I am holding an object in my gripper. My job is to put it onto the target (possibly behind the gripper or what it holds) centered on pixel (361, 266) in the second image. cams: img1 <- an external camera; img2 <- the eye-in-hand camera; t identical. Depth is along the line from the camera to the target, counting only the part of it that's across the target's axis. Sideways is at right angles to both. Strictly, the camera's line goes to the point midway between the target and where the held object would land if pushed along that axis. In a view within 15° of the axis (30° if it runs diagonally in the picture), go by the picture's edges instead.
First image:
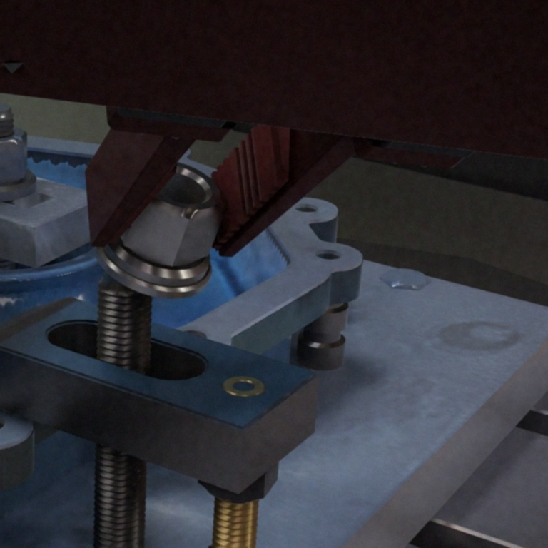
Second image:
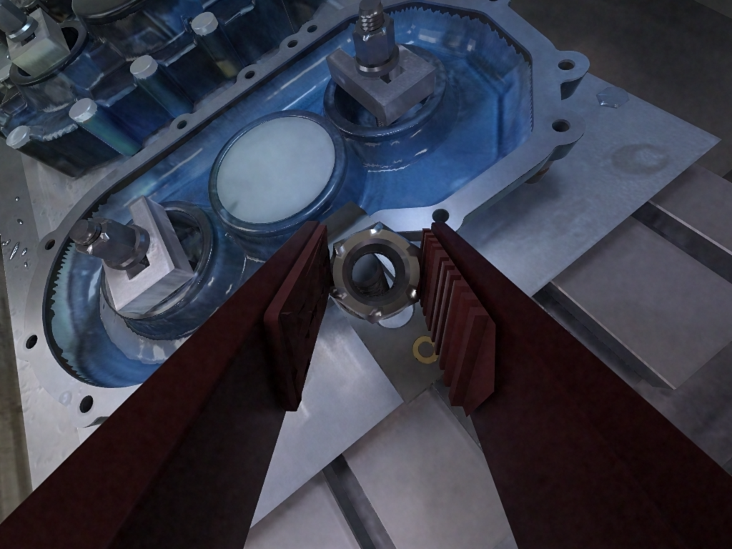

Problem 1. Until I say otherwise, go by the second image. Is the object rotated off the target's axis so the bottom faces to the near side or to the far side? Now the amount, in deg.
19.1° to the far side

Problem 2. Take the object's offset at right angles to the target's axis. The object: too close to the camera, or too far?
Too close

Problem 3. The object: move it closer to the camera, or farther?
Farther

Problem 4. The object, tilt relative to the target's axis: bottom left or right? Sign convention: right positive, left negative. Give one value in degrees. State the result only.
-1.3
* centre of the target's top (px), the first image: [125, 275]
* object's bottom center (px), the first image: [152, 261]
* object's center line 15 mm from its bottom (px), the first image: [168, 215]
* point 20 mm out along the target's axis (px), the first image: [127, 205]
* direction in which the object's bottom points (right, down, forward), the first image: [-0.32, 0.79, 0.52]
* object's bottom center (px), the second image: [373, 274]
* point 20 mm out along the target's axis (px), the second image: [348, 245]
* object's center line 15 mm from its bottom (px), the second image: [374, 273]
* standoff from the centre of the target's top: 5.6 mm
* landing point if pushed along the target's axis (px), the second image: [375, 279]
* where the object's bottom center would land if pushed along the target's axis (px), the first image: [151, 280]

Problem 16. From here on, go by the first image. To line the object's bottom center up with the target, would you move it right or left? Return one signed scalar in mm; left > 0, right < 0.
+7.0

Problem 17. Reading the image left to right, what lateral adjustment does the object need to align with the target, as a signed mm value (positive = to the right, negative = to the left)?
-7.0 mm
